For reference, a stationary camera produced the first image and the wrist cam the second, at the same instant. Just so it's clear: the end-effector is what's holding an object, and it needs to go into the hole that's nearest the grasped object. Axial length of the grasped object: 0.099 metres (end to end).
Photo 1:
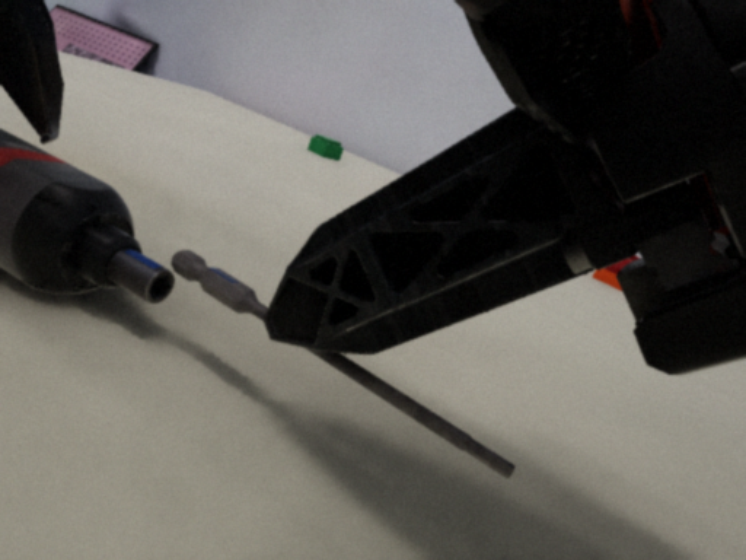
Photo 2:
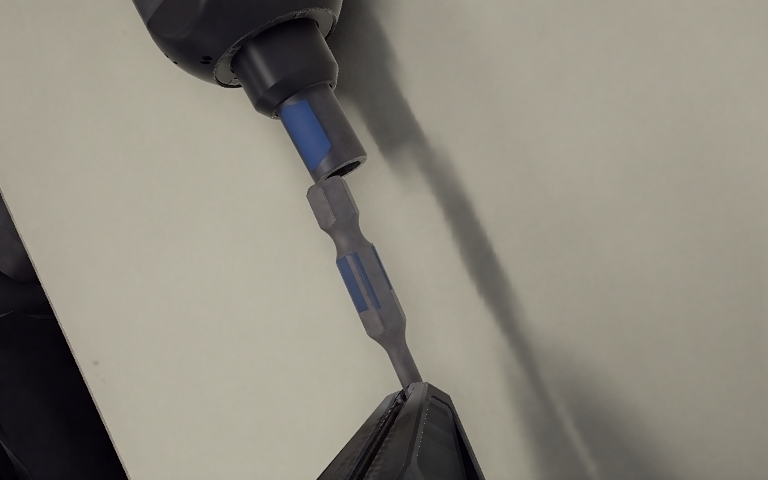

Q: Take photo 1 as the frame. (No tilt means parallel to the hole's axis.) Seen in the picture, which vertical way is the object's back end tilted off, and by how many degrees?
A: Down, 3°
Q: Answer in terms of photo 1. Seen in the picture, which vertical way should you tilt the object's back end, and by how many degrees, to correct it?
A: Up, 3°
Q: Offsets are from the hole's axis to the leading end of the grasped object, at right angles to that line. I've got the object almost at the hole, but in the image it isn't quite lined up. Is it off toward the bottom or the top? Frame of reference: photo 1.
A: top
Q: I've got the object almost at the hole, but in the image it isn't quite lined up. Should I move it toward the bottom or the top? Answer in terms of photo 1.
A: bottom
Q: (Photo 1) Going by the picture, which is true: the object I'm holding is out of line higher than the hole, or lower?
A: higher
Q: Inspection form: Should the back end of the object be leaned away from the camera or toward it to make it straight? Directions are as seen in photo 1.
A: The back end should be leaned 5° away from the camera.
